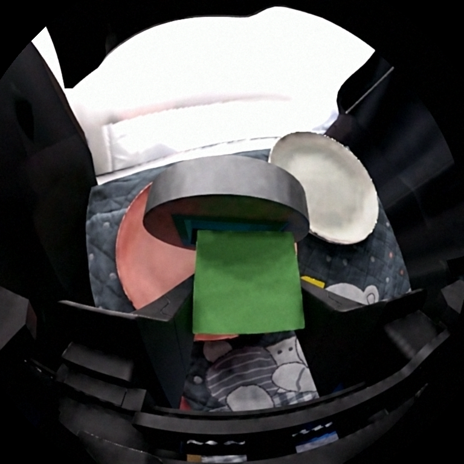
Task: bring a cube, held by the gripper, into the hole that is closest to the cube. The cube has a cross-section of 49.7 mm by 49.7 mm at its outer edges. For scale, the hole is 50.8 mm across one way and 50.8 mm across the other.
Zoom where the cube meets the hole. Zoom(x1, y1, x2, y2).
zoom(170, 170, 410, 410)
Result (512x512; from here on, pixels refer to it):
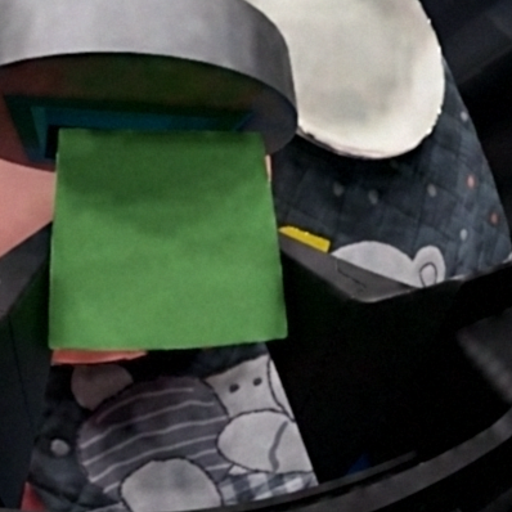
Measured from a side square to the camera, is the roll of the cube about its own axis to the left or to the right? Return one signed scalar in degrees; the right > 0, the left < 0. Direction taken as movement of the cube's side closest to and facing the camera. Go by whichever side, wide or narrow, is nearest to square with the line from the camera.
+8
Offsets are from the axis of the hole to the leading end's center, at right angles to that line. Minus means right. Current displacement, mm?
-9.9 mm
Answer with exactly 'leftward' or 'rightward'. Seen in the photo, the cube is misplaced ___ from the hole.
rightward
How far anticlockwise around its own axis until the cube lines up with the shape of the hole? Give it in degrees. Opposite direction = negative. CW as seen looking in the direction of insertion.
-3
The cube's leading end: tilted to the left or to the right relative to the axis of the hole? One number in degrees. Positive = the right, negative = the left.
-2
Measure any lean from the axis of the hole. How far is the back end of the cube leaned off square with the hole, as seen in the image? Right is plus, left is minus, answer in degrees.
2°
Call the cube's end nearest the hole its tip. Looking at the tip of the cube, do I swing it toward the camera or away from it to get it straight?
Toward
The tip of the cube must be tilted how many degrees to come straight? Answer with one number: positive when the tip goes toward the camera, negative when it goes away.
+9°
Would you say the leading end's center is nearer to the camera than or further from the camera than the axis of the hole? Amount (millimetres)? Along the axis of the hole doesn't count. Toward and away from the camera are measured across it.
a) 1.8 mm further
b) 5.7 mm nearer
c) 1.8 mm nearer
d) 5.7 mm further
b
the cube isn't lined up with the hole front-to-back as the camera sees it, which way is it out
forward, toward the camera
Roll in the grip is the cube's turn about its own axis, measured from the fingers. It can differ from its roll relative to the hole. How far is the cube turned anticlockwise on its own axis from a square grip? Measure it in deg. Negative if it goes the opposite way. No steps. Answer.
0
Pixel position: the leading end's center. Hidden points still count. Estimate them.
[152, 170]
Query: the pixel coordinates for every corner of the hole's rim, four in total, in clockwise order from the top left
[29, 105], [225, 119], [179, 166], [44, 158]
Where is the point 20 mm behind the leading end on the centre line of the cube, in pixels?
[154, 237]
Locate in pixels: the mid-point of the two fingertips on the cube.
[147, 238]
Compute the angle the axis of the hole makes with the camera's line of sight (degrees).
72
